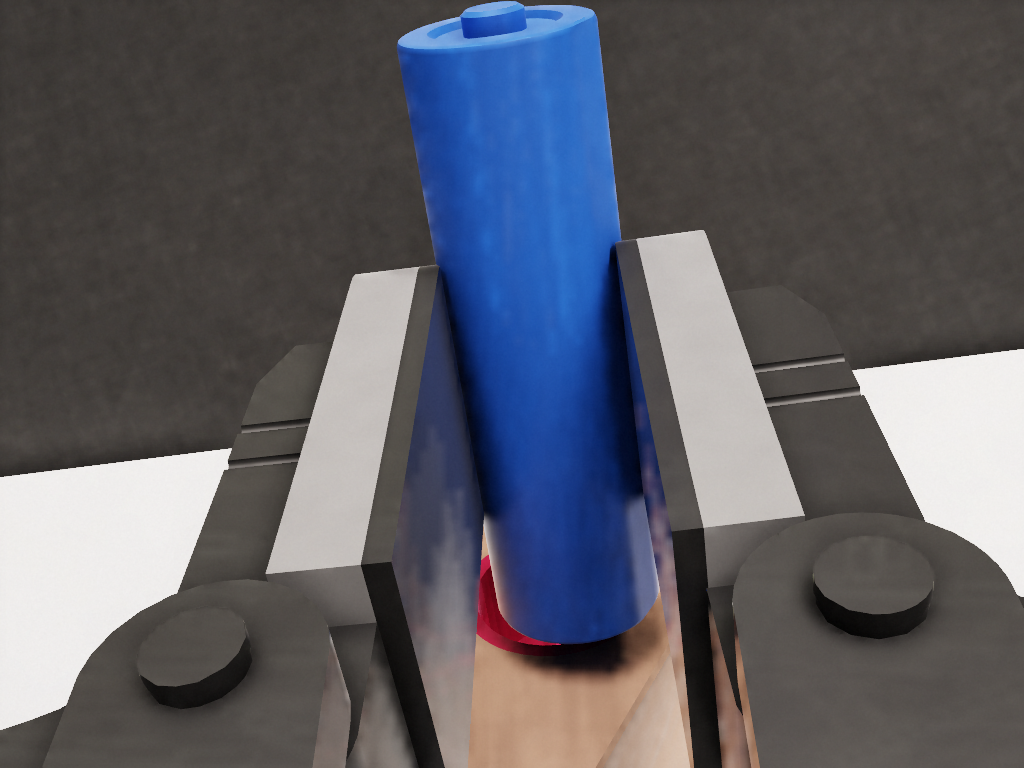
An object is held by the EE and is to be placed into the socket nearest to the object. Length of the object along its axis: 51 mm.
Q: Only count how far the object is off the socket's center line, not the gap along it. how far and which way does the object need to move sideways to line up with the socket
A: 2.1 mm left
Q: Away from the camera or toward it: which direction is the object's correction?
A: Away from the camera.
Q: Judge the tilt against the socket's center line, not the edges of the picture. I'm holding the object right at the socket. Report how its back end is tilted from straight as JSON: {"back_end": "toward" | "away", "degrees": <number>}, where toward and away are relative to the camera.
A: {"back_end": "away", "degrees": 6}
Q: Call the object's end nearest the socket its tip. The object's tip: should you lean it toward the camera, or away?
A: away
